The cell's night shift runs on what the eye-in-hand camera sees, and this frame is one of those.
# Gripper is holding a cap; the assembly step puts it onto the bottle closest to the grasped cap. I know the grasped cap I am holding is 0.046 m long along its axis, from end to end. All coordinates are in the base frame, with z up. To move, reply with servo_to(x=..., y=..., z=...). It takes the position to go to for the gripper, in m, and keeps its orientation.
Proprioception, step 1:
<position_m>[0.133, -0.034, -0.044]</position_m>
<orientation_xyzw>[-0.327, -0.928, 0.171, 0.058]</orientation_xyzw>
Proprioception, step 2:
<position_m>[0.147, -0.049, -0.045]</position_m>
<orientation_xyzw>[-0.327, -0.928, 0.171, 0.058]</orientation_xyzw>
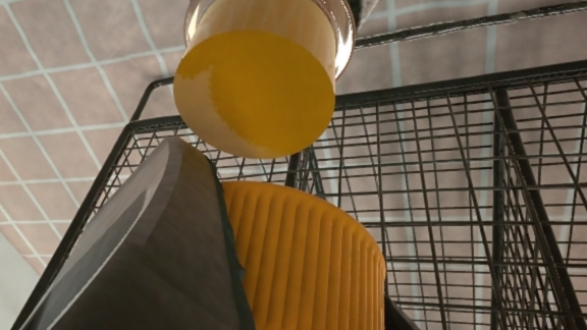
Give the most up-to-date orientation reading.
[-0.327, -0.928, 0.171, 0.058]
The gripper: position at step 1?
[0.133, -0.034, -0.044]
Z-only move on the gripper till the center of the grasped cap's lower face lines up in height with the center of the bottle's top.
servo_to(x=0.147, y=-0.049, z=-0.064)
